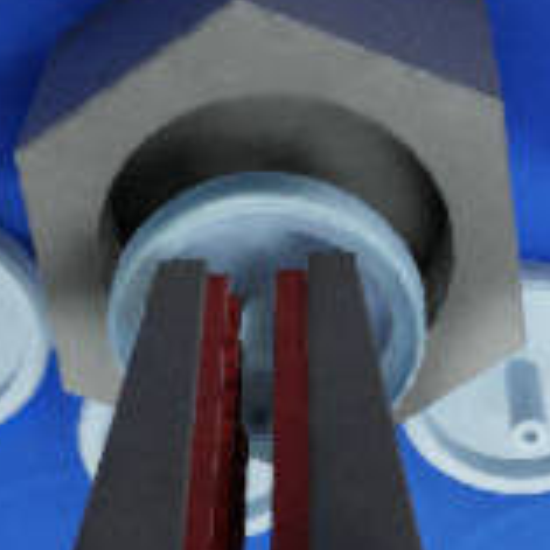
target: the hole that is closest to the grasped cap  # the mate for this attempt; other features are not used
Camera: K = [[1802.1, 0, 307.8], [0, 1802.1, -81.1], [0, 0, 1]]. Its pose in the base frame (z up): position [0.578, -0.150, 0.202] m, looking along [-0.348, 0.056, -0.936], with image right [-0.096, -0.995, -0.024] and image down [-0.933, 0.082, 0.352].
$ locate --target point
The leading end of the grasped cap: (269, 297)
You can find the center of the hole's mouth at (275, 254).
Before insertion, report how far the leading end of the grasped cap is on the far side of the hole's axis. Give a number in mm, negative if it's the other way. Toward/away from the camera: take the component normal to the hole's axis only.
2.9
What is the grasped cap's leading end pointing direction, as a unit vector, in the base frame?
[0.05, -0.01, -1.00]
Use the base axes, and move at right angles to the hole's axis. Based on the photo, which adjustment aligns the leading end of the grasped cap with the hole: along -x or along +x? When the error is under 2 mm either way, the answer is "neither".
+x
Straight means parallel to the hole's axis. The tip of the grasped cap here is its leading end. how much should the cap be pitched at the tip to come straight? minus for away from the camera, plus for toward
-2.9°
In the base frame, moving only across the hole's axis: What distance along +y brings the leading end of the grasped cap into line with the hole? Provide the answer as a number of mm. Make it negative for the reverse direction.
-0.7
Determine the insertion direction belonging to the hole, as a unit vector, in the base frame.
[0.00, 0.00, -1.00]
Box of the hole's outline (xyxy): [97, 92, 453, 404]
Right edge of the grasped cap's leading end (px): (416, 309)
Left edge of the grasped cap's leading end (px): (121, 286)
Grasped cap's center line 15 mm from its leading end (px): (261, 390)
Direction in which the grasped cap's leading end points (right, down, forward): [0.03, -0.40, 0.92]
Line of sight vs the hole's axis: 31.2 degrees
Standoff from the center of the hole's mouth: 3.9 mm
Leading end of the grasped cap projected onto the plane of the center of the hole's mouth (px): (270, 277)
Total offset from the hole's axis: 2.9 mm
